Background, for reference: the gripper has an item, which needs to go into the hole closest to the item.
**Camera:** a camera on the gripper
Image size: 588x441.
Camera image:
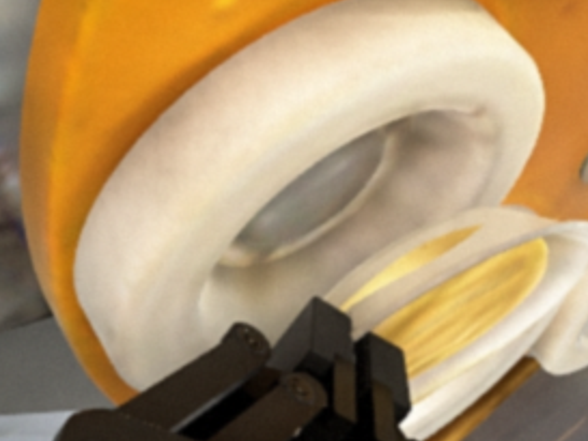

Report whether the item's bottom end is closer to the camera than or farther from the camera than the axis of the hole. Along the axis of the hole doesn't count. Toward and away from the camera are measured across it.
Farther
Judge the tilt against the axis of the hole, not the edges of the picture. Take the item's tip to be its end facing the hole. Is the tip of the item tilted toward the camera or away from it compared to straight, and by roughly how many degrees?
Toward the camera, 2.9°
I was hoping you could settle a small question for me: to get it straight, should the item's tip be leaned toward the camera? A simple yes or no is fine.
No
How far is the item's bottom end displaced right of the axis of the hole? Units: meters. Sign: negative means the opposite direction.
0.0043
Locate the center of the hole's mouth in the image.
[352, 234]
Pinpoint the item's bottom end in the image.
[409, 275]
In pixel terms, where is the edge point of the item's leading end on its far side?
[428, 302]
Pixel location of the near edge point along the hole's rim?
[304, 172]
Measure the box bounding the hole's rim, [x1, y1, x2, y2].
[199, 110, 487, 349]
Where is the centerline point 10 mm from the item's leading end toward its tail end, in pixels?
[433, 318]
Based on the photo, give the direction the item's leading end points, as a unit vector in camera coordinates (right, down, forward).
[-0.49, -0.73, 0.48]
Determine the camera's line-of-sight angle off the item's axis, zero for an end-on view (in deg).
73.3
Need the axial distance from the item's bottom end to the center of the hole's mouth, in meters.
0.0126
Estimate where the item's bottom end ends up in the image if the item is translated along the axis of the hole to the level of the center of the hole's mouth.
[374, 229]
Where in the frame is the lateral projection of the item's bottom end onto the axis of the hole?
[386, 281]
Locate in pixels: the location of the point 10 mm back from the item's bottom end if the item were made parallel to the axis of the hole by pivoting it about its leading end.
[437, 314]
